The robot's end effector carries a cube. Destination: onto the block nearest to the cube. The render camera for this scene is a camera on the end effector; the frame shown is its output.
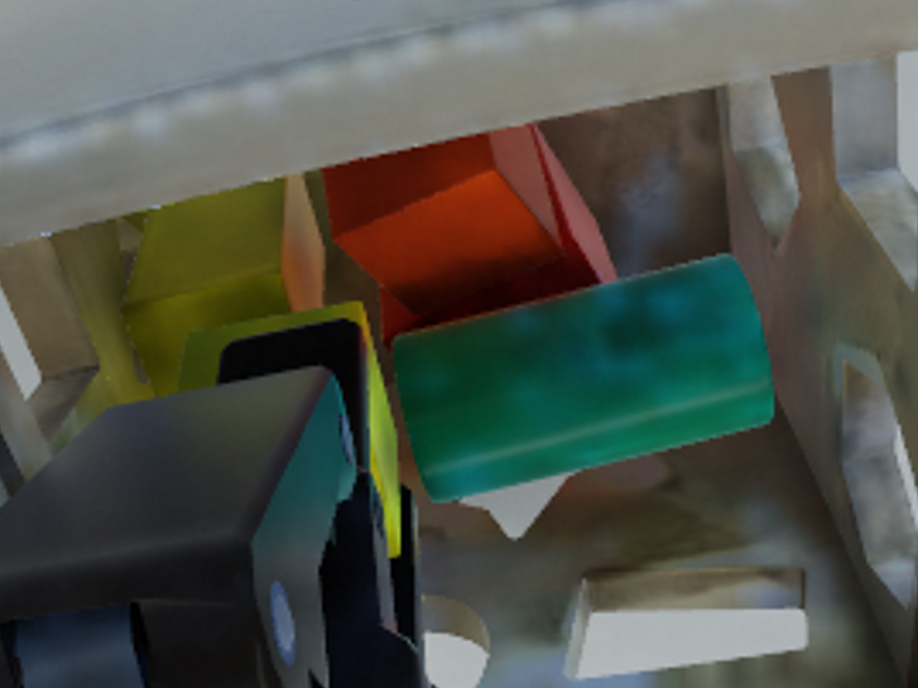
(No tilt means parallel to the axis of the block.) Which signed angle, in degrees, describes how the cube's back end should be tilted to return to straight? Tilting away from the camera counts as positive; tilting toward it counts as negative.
-3.1°

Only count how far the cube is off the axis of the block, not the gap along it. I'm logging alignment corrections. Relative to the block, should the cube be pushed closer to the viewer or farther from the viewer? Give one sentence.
It should be pushed farther from the viewer.

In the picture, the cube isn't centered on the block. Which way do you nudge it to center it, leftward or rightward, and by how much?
Leftward, 13 mm

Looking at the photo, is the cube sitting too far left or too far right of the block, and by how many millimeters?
Too far right, 13 mm
